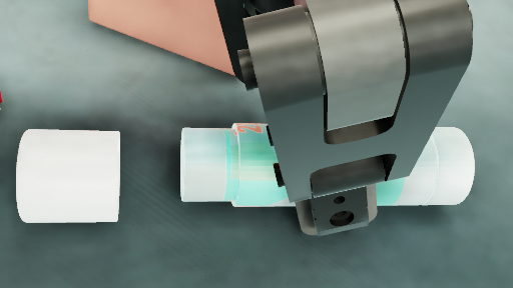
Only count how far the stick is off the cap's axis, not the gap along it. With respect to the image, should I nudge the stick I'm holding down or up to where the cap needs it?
down
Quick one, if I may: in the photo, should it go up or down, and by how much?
Down, 3.5 mm
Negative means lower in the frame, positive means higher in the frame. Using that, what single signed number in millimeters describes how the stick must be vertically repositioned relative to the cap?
-3.5 mm
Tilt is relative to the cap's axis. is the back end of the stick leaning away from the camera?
no
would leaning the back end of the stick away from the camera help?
yes
